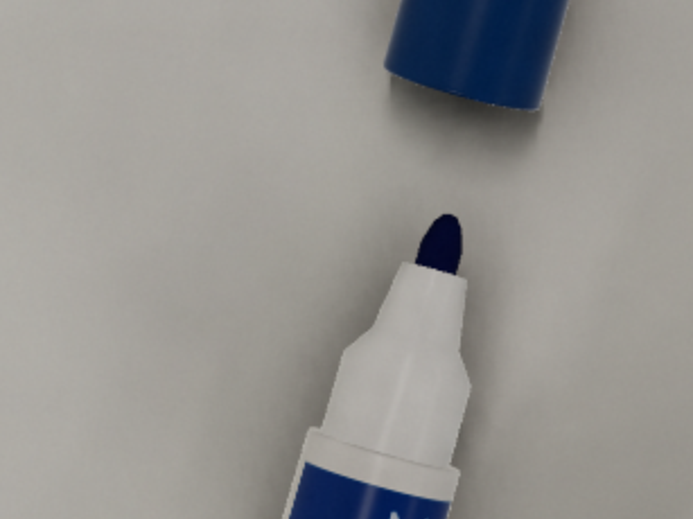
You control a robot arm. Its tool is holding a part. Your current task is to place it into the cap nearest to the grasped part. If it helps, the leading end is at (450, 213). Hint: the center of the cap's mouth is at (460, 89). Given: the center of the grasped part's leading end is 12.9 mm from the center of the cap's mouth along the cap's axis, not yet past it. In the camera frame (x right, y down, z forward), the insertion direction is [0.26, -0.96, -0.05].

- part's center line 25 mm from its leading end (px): (382, 458)
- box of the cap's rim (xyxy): [394, 69, 528, 108]
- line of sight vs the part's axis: 86°
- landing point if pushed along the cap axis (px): (484, 91)
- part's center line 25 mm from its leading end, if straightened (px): (387, 447)
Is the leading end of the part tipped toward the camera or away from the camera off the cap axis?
away
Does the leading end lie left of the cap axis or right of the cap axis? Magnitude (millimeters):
right, 2.3 mm
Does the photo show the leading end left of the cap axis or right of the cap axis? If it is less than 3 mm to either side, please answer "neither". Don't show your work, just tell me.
neither
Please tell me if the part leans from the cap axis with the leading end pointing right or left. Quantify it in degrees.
right, 1°
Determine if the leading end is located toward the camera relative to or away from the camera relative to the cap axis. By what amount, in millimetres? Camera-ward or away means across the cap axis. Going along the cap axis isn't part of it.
Unclear from this view: somewhere between 2.0 mm toward and 8.0 mm away. I'd look again from closer, or from another side.
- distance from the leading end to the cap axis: 4.4 mm
